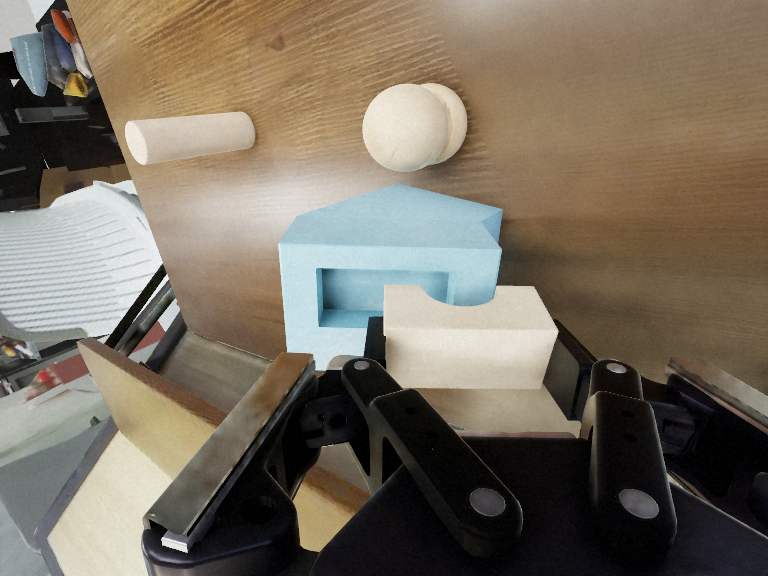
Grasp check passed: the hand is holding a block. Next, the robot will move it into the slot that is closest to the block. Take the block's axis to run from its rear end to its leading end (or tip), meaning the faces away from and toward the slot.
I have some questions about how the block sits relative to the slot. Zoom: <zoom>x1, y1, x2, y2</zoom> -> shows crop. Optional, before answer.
<zoom>270, 30, 730, 490</zoom>
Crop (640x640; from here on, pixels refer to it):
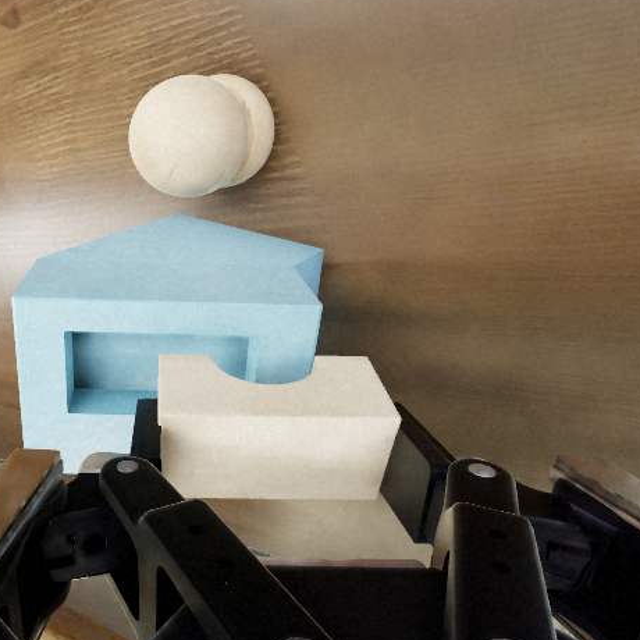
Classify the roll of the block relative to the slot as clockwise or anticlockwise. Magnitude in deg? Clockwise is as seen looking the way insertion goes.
anticlockwise, 1°
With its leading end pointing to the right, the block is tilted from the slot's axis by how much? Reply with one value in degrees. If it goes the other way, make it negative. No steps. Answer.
2
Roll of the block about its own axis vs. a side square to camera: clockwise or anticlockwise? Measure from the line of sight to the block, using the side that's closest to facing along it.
clockwise
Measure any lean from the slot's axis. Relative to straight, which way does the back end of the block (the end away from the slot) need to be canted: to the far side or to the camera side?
Camera side
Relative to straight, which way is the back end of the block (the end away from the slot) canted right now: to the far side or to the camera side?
Far side
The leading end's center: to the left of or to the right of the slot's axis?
right
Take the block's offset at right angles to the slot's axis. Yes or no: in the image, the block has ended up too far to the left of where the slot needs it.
No
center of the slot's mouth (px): (160, 376)
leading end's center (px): (258, 394)
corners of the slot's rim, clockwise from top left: (63, 331), (260, 336), (250, 418), (67, 413)
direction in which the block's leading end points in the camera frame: [0.00, -0.55, 0.84]
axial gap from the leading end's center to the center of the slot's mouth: 13.0 mm
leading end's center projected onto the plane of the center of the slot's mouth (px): (251, 374)
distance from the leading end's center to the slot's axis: 29.6 mm
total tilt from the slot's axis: 7°
